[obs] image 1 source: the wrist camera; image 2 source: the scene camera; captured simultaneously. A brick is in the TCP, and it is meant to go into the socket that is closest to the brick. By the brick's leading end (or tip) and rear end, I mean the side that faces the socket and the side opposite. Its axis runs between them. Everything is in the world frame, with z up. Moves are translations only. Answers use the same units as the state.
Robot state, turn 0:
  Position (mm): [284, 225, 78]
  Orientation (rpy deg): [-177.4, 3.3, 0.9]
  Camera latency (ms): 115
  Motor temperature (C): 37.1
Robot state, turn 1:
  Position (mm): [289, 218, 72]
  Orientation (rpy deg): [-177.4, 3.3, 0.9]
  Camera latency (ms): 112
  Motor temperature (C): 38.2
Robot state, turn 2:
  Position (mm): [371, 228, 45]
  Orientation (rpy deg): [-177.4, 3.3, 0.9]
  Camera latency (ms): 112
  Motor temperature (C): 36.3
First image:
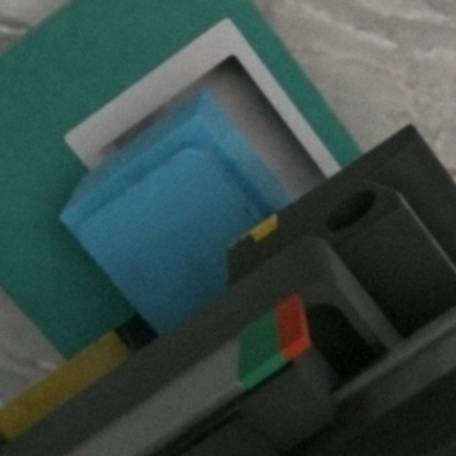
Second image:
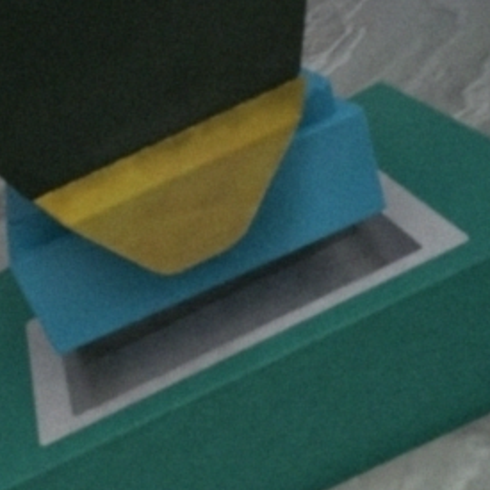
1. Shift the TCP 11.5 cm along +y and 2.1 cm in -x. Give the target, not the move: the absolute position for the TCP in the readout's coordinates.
[350, 343, 45]
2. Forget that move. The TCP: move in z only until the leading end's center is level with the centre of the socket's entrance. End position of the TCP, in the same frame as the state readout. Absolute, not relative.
[371, 228, 39]
